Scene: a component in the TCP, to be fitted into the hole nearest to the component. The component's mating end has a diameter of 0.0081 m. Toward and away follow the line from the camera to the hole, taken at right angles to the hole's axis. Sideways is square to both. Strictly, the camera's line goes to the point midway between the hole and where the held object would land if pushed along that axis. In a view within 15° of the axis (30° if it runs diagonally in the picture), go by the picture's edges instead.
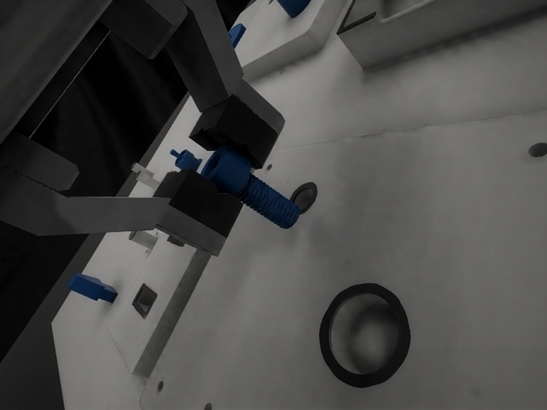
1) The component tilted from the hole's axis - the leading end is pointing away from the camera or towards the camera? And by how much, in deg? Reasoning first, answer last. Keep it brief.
If it were straight, the component would be seen about 53° from end-on
It's seen about 58° from end-on
Its back end leans 58 - 53 = 5° away from the camera, so its leading end points towards the camera
So: 5° towards
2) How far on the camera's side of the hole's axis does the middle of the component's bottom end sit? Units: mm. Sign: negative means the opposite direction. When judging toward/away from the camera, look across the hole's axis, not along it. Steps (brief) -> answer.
Leading end at (290, 217), hole at (302, 198)
Gap along the axis ≈ 7.6 mm
Pushed straight in, it lands at (306, 228)
Its miss has a component of 21.2 px towards the camera
Scale that way ≈ 1.92 px/mm
Offset = 21.2 / 1.92 = 11.0 mm
So: 11.0
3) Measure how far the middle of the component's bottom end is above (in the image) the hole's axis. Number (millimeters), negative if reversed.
-7.0
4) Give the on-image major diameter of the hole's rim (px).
26
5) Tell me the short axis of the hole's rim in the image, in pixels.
16
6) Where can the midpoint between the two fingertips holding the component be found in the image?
(246, 190)
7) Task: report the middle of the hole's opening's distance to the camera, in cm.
11.0 cm
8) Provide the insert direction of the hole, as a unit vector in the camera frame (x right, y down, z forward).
[0.69, 0.48, 0.54]
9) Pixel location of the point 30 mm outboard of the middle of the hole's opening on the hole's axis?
(235, 147)
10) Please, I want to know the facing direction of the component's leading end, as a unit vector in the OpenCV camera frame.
[0.73, 0.49, 0.47]
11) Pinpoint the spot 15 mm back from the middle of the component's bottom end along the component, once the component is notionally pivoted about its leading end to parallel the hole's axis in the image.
(253, 191)
